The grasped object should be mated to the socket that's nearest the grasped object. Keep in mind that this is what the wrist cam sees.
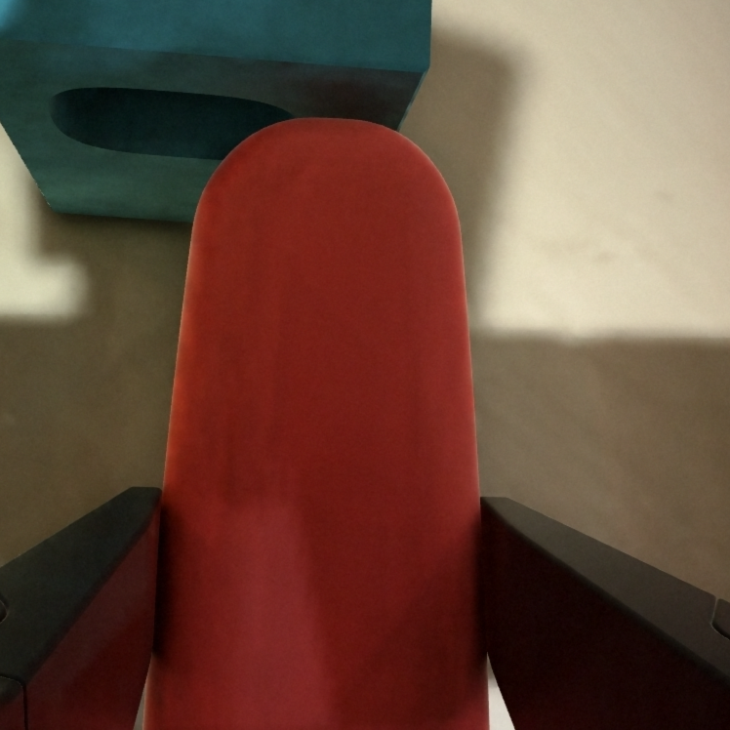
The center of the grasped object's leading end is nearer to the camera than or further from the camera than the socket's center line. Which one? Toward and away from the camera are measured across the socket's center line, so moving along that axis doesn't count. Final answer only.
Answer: nearer

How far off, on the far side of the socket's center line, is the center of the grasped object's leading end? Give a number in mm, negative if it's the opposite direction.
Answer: -10.6

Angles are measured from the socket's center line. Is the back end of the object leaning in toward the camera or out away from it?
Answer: away

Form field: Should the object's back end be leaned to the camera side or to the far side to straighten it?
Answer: The back end should be leaned 3° to the camera side.

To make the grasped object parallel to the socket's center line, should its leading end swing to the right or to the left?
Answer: right

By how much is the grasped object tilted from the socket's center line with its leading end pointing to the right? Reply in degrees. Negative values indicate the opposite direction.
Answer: -2
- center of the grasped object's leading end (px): (327, 129)
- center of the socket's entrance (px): (176, 127)
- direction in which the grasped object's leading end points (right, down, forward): [0.03, -0.99, 0.12]
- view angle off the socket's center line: 66°
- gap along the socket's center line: 3.5 mm
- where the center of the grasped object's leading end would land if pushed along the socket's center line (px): (328, 105)
